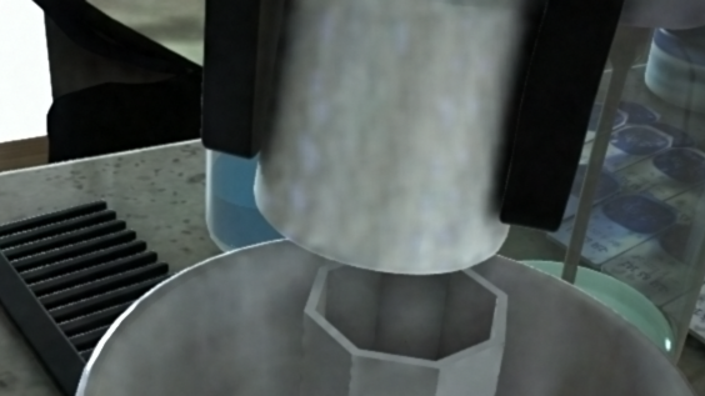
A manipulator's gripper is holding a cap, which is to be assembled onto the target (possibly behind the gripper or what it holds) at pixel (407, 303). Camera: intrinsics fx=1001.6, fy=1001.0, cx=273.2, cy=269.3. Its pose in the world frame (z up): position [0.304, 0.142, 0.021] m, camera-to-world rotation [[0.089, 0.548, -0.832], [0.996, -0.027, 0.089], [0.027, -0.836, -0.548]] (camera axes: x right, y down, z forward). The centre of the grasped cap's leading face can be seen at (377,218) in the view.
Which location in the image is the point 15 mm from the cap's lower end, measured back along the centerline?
(398,114)

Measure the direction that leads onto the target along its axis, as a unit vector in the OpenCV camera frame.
[-0.03, 0.84, 0.55]

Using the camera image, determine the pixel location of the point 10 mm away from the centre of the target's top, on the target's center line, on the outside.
(414,241)

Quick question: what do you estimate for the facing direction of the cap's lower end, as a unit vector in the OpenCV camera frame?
[-0.13, 0.87, 0.47]

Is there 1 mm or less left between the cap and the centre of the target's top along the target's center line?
No

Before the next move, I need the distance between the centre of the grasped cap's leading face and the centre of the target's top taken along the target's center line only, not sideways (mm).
10.7

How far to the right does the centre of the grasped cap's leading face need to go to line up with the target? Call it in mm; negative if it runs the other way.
5.3

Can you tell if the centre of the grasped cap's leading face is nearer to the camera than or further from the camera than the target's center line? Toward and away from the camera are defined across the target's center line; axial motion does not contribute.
Further

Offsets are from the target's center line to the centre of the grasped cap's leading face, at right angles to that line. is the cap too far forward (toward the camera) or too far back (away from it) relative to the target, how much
too far back, 3.9 mm

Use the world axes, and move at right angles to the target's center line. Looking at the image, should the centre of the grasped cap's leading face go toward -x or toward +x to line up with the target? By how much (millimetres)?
5.0 mm +x

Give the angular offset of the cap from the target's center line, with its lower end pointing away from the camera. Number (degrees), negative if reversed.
-6

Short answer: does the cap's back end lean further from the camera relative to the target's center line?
Yes

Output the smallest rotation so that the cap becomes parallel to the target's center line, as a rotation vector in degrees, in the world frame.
[6, 4, 0]

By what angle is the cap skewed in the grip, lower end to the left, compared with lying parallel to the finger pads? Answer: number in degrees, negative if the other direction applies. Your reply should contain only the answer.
1

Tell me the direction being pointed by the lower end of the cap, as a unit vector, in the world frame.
[0.08, -0.11, -0.99]
